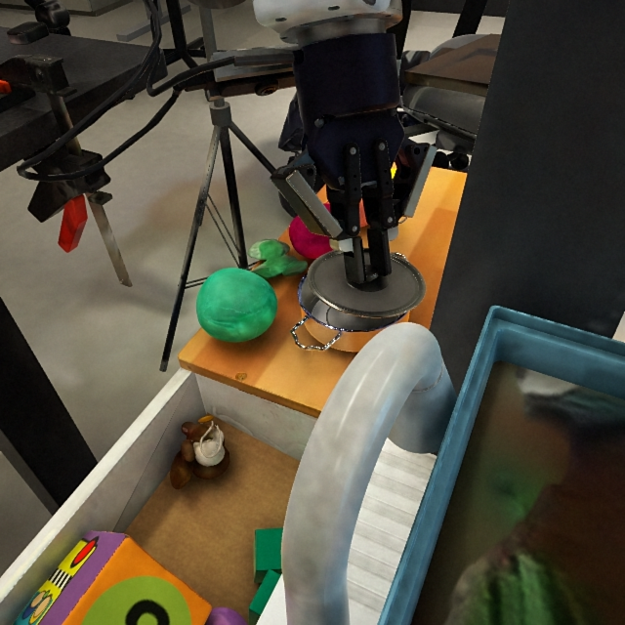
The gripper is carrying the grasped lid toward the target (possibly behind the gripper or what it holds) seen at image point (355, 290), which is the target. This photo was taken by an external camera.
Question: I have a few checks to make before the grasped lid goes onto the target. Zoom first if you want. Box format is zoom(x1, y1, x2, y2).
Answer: zoom(220, 190, 440, 410)
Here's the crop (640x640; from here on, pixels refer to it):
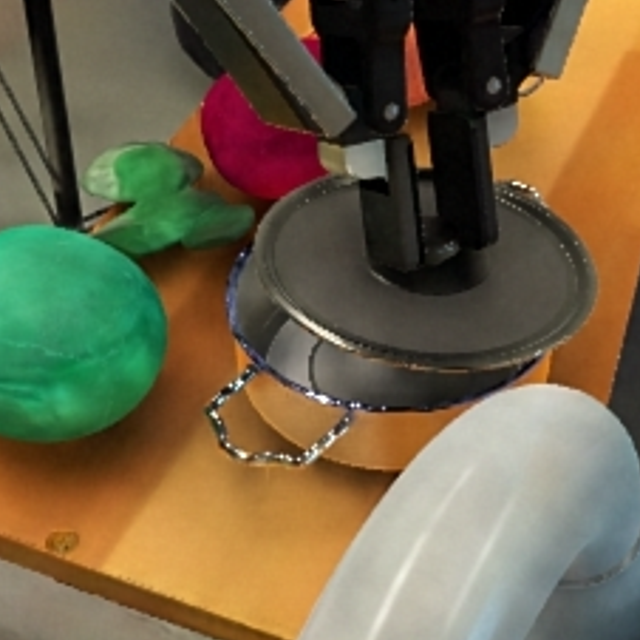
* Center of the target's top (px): [393, 291]
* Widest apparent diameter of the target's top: 339 px
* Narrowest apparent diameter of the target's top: 222 px
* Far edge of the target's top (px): [399, 188]
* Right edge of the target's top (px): [565, 297]
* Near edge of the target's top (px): [388, 412]
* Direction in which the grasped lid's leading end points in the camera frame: [-0.06, 0.78, 0.63]
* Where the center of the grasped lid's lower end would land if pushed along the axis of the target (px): [423, 296]
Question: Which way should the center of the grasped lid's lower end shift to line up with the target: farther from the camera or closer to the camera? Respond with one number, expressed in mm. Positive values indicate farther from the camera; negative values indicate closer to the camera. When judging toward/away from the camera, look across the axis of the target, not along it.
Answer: 1
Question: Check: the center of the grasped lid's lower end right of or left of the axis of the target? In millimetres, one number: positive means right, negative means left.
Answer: 8
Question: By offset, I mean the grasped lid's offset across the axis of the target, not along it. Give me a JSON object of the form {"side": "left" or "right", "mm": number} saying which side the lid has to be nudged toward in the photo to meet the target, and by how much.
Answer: {"side": "left", "mm": 8}
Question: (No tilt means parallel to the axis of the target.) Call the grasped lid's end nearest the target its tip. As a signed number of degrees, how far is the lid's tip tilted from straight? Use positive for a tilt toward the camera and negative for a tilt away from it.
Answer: +5°
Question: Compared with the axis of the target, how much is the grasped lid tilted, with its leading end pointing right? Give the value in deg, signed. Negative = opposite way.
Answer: -5
